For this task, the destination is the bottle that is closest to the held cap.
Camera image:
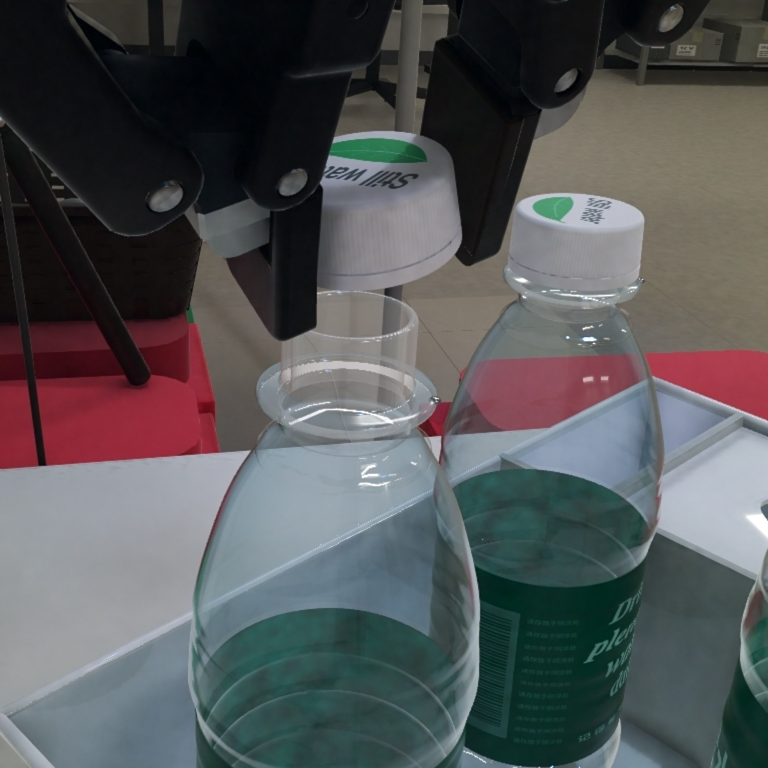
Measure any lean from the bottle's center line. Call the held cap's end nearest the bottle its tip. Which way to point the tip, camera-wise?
Toward the camera.
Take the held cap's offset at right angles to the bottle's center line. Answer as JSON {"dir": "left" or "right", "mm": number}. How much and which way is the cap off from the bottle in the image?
{"dir": "right", "mm": 3.2}
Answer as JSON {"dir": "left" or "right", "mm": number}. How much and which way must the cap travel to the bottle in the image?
{"dir": "left", "mm": 3.2}
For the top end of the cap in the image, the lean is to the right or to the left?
left
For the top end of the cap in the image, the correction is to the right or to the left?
right
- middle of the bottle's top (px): [350, 313]
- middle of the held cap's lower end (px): [371, 244]
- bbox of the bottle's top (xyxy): [281, 288, 419, 340]
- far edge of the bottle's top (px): [352, 289]
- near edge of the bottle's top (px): [348, 340]
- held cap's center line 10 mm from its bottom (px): [364, 194]
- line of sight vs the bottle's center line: 68 degrees
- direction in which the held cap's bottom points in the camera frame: [0.11, 0.81, 0.58]
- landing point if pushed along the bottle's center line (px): [367, 311]
